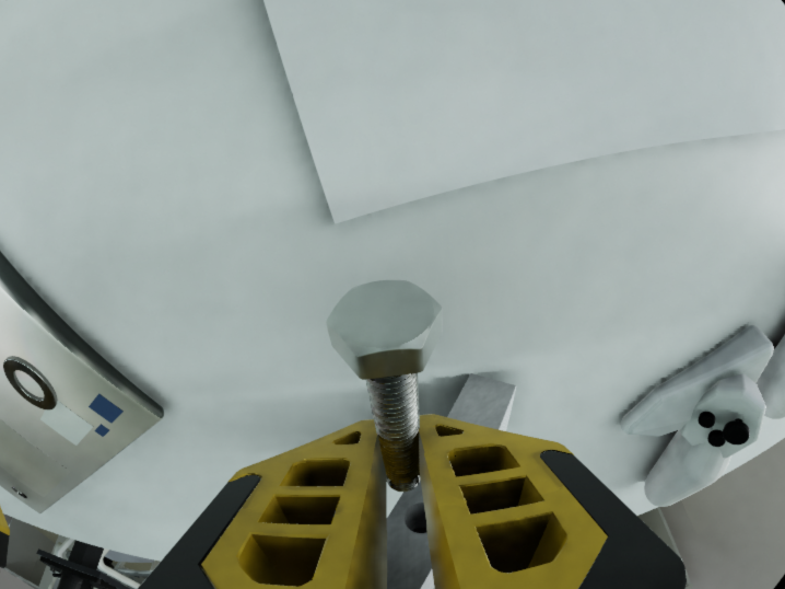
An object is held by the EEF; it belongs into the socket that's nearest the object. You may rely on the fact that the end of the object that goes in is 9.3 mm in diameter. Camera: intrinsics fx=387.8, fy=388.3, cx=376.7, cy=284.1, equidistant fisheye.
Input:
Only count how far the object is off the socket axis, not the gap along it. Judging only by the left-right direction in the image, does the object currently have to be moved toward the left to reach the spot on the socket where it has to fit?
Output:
No
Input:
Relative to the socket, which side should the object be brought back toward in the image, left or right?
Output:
Right
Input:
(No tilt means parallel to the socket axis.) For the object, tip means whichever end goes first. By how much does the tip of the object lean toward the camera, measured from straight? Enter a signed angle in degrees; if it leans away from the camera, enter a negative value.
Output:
-7°
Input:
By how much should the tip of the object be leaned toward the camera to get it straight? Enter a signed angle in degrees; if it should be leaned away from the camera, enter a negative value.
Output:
7°
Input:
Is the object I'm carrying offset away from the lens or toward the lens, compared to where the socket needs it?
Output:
It's offset away from the lens.
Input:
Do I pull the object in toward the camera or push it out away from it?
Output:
Pull it in toward the camera, 5.3 mm.
